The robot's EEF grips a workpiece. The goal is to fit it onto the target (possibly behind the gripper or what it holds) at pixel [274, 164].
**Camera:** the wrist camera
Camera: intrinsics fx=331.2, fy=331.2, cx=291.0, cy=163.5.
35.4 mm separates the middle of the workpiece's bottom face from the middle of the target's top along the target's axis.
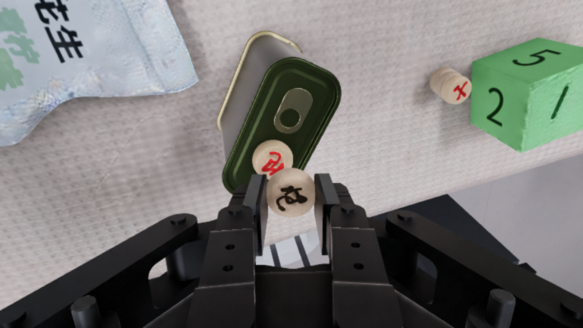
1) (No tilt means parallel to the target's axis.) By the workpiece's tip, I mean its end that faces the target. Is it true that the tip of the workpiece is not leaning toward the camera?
Yes

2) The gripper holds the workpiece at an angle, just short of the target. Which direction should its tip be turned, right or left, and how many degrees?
Left, 11 degrees

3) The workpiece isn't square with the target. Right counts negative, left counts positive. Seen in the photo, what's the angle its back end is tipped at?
11°

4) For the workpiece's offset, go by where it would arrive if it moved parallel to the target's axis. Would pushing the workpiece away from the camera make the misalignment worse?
No

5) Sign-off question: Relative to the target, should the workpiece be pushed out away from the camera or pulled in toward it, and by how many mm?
Out away from the camera, 6.0 mm
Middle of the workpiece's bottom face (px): (290, 187)
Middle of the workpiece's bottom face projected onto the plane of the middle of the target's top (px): (277, 153)
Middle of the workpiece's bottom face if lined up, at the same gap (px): (287, 198)
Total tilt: 12°
